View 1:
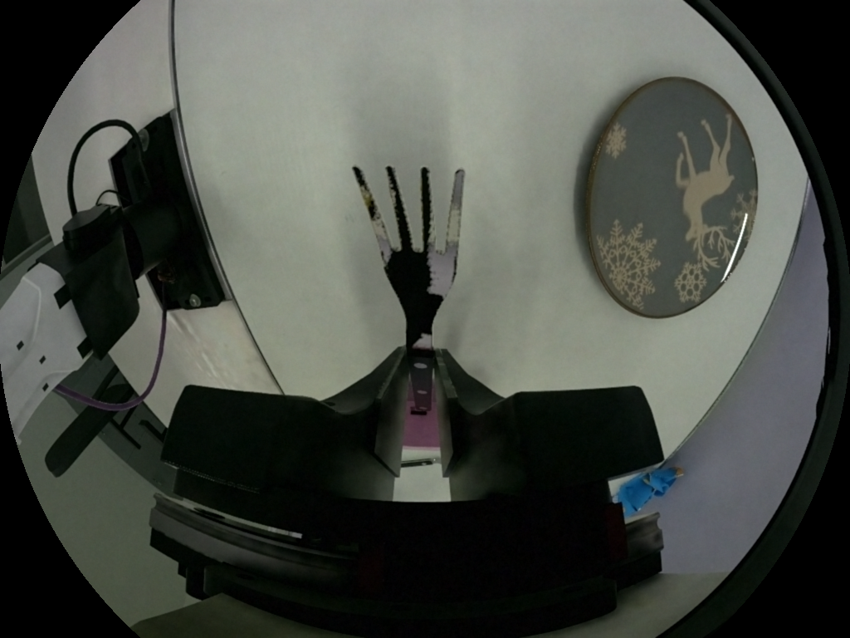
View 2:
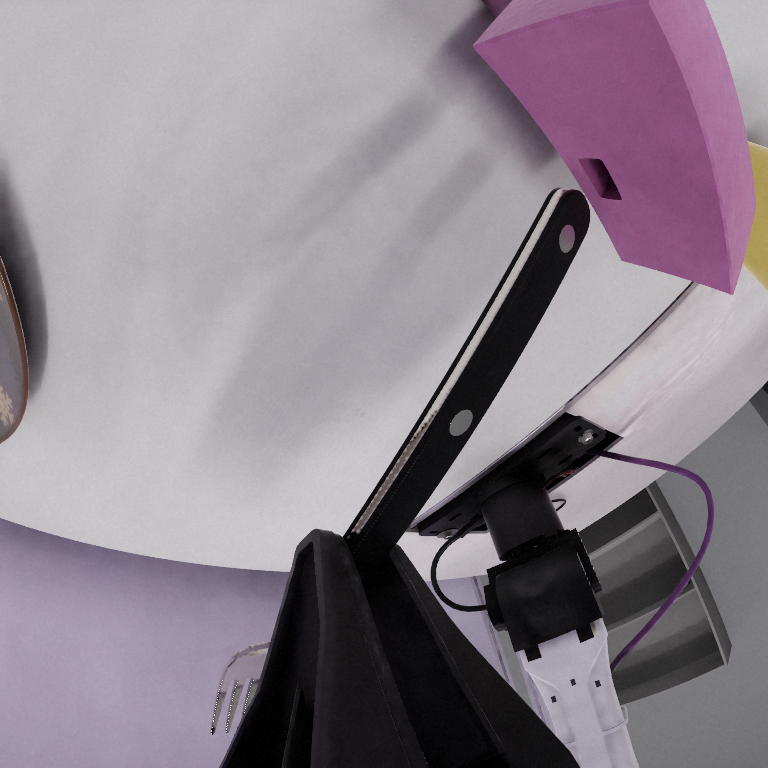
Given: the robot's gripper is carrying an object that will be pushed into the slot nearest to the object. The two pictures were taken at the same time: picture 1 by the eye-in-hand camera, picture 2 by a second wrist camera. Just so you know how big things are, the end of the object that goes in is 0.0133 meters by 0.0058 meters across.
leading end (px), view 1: [423, 408]
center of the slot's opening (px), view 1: [418, 410]
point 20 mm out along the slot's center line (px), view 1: [417, 405]
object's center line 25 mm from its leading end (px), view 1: [423, 400]
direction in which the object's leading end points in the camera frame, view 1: [0.01, 0.50, 0.86]
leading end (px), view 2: [577, 195]
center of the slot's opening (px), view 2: [601, 179]
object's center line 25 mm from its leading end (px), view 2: [531, 281]
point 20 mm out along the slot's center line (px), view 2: [571, 240]
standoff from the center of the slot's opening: 10.1 mm
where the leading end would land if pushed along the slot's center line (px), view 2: [592, 166]
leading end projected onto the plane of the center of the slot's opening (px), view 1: [423, 410]
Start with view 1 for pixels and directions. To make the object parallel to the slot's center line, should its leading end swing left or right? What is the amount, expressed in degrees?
0.3° left
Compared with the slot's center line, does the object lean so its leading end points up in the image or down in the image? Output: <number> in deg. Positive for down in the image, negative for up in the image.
0.3
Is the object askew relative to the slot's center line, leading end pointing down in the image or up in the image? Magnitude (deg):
0.3° down
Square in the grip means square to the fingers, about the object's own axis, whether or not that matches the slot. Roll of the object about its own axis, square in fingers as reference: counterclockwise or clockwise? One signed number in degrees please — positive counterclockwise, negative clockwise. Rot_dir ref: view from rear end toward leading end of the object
-6.6
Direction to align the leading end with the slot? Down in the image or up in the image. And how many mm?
0.1 mm down
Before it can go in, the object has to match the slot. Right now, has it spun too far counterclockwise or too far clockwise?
clockwise
